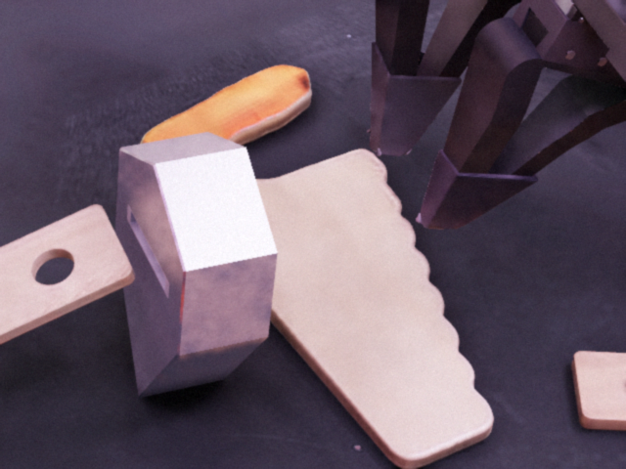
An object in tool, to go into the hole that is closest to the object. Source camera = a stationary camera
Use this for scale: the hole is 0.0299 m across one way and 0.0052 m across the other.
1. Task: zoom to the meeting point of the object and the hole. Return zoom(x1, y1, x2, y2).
zoom(0, 170, 220, 390)
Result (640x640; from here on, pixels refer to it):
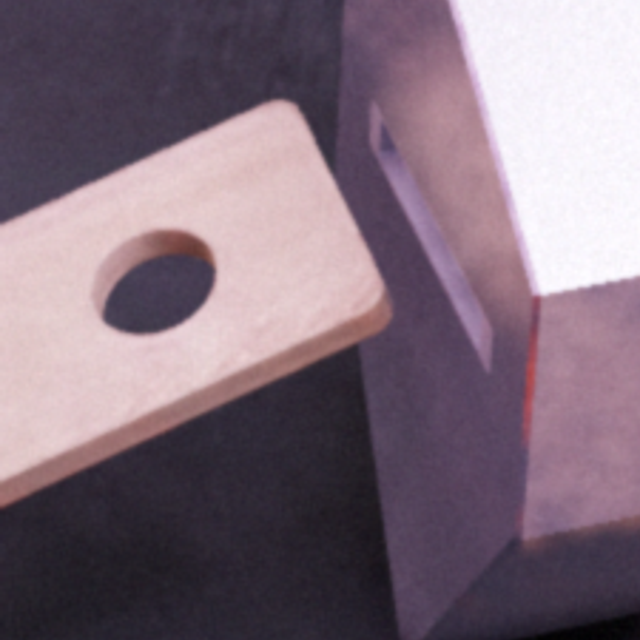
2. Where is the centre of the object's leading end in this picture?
[346, 205]
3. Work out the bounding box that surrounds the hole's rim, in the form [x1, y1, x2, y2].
[378, 118, 482, 354]
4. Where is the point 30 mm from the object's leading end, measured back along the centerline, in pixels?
[66, 335]
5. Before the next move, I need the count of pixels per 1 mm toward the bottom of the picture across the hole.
10.3
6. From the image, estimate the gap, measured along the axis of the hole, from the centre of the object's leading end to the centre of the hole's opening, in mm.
6 mm
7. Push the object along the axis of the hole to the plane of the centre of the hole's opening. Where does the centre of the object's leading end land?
[404, 194]
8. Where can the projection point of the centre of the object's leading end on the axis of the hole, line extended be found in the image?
[371, 246]
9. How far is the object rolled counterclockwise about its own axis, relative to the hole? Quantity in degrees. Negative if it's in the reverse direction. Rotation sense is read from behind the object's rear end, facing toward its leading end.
-5
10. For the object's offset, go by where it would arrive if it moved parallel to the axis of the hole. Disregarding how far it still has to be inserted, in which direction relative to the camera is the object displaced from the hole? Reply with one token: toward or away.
away
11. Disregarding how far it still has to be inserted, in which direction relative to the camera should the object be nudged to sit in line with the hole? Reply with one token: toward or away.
toward
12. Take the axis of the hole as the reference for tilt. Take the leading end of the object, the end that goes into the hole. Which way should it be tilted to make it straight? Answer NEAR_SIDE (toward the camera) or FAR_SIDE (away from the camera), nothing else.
FAR_SIDE
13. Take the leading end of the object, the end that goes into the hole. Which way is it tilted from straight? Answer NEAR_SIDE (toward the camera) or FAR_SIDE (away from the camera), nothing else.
NEAR_SIDE
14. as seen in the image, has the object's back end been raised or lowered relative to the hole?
it's been lowered.
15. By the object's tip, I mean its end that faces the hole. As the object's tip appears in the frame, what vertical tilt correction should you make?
Tip tilted down
